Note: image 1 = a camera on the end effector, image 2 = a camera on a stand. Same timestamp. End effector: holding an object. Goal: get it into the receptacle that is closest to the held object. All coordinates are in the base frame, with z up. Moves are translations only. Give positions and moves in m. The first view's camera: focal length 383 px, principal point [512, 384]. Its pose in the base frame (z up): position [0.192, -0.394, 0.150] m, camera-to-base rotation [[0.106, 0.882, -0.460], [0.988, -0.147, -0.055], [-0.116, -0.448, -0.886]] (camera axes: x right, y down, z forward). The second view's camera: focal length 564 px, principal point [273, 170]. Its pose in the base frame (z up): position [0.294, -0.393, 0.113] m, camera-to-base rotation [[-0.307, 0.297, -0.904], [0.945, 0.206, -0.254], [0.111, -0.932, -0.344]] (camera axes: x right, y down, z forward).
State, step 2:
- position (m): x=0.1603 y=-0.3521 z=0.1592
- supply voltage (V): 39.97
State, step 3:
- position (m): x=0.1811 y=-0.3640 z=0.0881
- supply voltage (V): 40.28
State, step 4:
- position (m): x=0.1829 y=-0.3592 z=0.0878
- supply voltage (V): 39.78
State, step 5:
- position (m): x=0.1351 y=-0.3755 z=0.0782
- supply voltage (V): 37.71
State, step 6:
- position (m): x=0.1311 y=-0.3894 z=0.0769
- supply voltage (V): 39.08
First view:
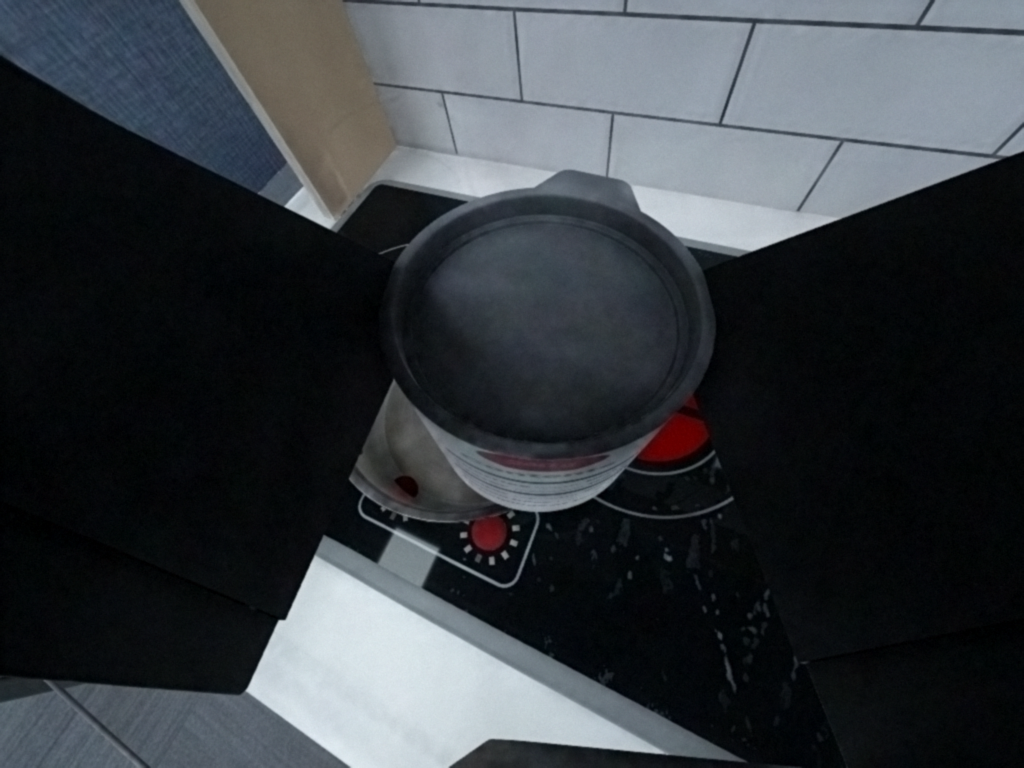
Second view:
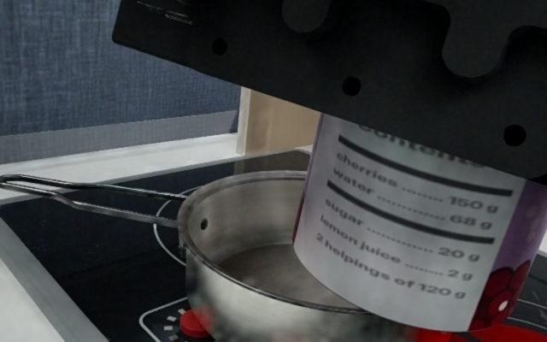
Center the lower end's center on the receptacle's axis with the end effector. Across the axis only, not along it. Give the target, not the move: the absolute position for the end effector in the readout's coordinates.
x=0.1129 y=-0.4143 z=0.0769
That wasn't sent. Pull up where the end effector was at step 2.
x=0.1603 y=-0.3521 z=0.1592
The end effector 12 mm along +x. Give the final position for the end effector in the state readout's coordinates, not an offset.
x=0.1431 y=-0.3894 z=0.0769
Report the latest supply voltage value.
39.08 V
